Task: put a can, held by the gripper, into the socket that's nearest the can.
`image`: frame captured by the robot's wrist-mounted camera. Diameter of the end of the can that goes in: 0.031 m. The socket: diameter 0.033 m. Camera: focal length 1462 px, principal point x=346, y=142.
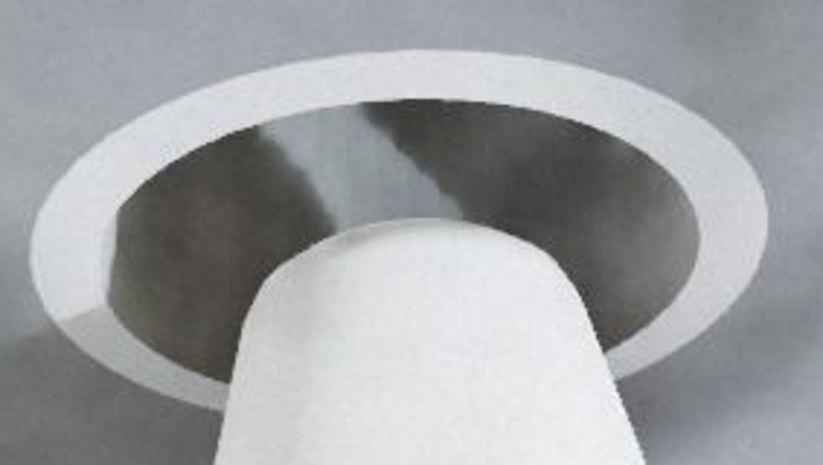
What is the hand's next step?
It's lined up and straight, so slide it straight in.
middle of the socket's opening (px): x=398, y=276
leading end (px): x=408, y=277
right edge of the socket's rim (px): x=699, y=257
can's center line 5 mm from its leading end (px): x=415, y=360
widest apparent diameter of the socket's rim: 602 px
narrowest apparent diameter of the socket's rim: 302 px
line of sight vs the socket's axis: 61°
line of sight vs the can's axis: 62°
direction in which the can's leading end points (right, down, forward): [-0.05, -0.83, 0.55]
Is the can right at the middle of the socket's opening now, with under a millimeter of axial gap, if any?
yes
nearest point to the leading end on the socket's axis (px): x=399, y=282
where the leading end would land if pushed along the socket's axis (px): x=408, y=272
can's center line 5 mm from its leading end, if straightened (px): x=414, y=360
